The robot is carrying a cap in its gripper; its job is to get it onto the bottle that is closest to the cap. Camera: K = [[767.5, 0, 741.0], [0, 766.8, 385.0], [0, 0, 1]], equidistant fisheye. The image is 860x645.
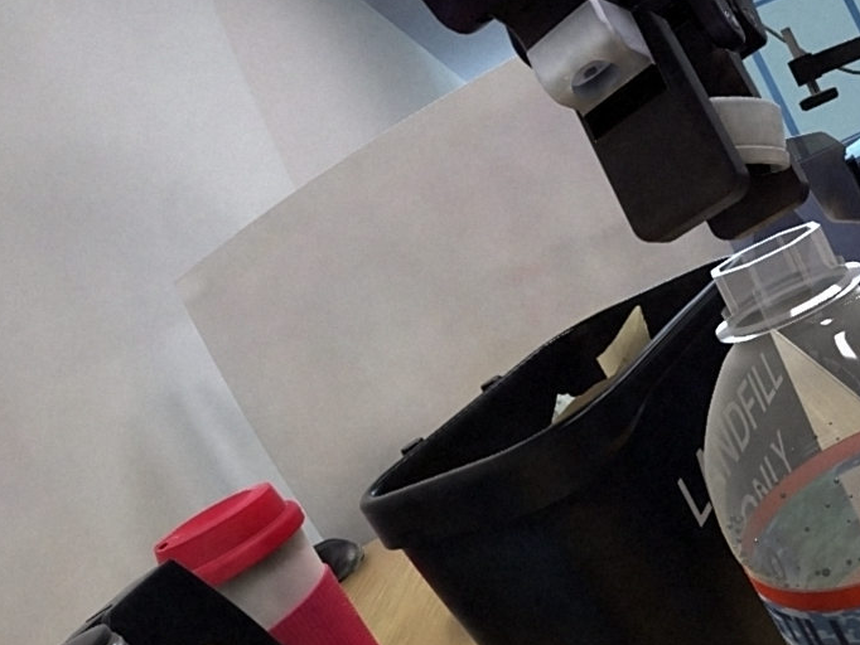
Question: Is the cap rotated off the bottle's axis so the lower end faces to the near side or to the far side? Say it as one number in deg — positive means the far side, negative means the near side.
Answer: -8
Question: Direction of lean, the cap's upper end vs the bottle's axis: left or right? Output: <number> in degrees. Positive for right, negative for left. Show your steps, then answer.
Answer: Lower end at x=715, y=173
10 mm back along its center line: x=710, y=122
If it were straight, that would be at x=692, y=127
The difference has a component of 18.6 px right
At about 5.25 px/mm, that's 18.6 / 5.25 = 3.5 mm
Its upper end leans asin(3.5 / 10) = 20° that way, so its lower end points left
Answer: 20
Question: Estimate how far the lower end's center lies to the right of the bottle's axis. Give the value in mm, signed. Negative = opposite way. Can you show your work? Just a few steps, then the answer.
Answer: Lower end at x=715, y=173, bottle at x=764, y=248
Gap along the axis ≈ 16.6 mm
Pushed straight on, it lands at x=753, y=250
Its miss has a component of 10.4 px left
Scale that way ≈ 5.24 px/mm
Offset = 10.4 / 5.24 = 2.0 mm
Answer: -2.0
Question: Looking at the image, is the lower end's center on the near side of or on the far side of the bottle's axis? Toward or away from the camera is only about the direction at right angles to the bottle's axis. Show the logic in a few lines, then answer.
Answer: Lower end at x=715, y=173, bottle at x=764, y=248
Gap along the axis ≈ 16.6 mm
Pushed straight on, it lands at x=753, y=250
Its miss has a component of 3.3 px to the far side
Scale that way ≈ 0.68 px/mm
Offset = 3.3 / 0.68 = 4.9 mm
Answer: Far side
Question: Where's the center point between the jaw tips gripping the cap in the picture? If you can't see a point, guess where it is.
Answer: x=737, y=219
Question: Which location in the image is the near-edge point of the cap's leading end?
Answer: x=714, y=164
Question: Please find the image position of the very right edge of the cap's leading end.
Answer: x=790, y=166
